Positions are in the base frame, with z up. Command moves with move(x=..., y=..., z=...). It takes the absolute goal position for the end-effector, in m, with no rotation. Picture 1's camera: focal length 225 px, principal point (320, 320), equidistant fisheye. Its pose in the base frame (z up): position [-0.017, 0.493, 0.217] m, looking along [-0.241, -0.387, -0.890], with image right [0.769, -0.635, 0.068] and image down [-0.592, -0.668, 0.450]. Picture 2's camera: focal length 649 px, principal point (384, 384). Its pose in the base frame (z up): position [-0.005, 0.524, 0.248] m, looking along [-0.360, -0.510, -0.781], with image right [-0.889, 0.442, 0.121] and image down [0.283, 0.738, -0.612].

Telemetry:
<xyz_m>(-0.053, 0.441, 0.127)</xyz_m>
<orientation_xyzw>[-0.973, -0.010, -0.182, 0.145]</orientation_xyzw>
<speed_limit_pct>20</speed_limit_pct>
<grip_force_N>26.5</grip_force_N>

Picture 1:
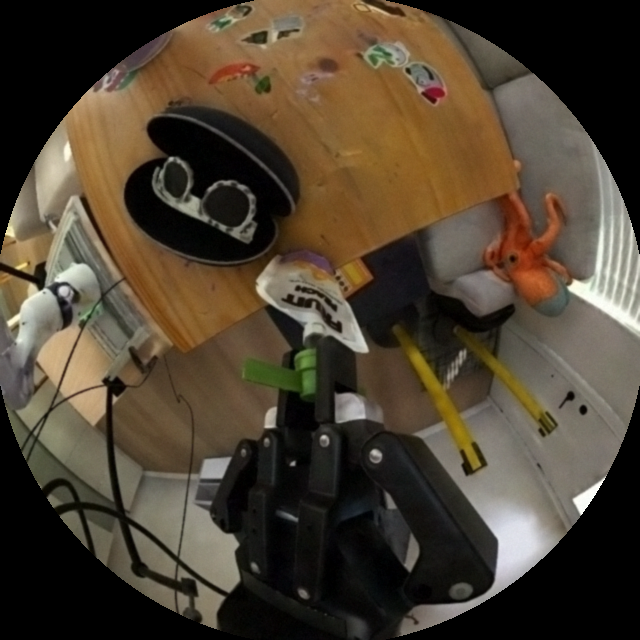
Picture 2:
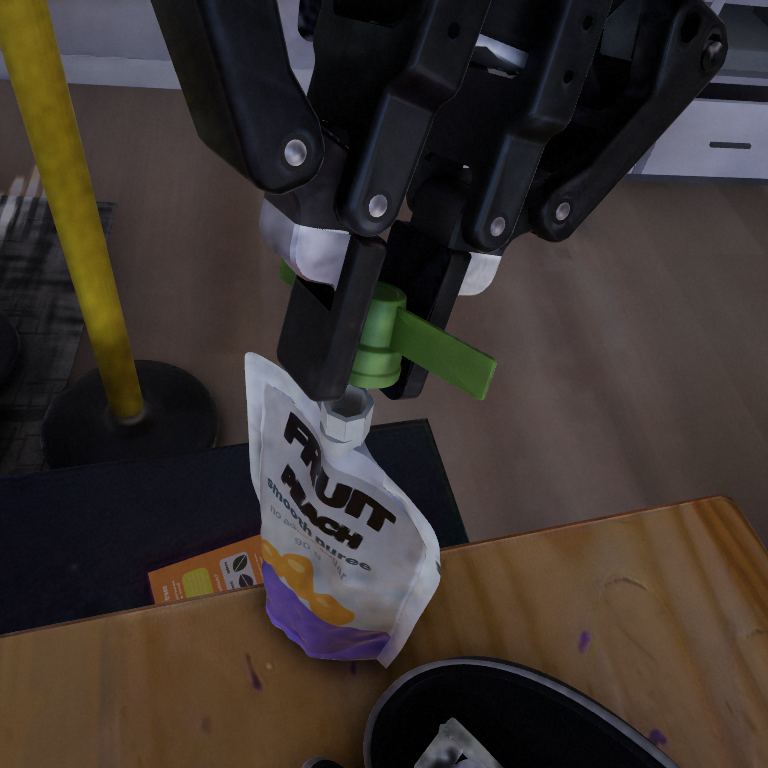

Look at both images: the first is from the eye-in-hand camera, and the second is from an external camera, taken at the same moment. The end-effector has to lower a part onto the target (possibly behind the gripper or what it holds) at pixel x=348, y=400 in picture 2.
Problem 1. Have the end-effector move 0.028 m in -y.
move(x=-0.053, y=0.413, z=0.127)
